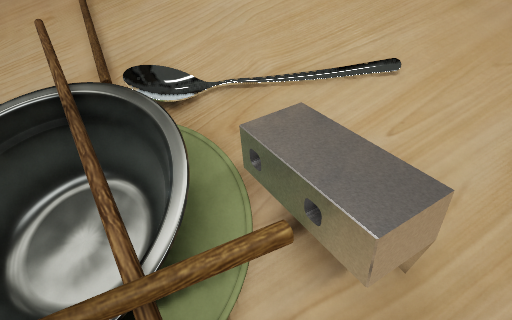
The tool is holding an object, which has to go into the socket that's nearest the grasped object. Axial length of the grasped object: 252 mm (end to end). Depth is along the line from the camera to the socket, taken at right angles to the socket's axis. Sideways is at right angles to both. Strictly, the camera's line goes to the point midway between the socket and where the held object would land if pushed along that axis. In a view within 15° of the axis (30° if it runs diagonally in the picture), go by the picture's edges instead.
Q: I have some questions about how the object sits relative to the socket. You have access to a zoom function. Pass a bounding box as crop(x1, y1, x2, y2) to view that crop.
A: crop(210, 160, 350, 300)
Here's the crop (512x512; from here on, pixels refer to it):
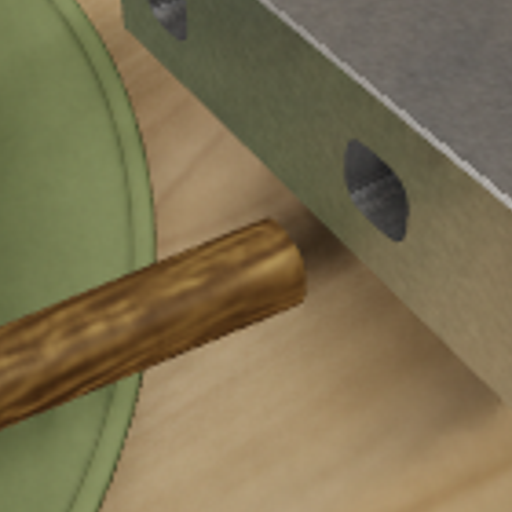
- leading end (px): [289, 258]
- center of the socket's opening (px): [375, 191]
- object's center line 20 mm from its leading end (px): [84, 342]
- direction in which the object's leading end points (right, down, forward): [0.91, -0.30, 0.30]
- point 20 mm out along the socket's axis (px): [200, 285]
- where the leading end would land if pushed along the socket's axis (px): [391, 202]
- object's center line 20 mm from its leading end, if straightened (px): [97, 362]
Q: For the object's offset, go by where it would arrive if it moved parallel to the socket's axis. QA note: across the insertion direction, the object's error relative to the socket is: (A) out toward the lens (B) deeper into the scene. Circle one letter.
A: A
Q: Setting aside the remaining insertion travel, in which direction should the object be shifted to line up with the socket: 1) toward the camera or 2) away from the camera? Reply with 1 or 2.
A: 2
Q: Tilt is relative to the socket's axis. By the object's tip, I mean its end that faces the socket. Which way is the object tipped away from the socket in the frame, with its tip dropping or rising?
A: dropping
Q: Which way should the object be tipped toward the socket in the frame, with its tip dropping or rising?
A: rising
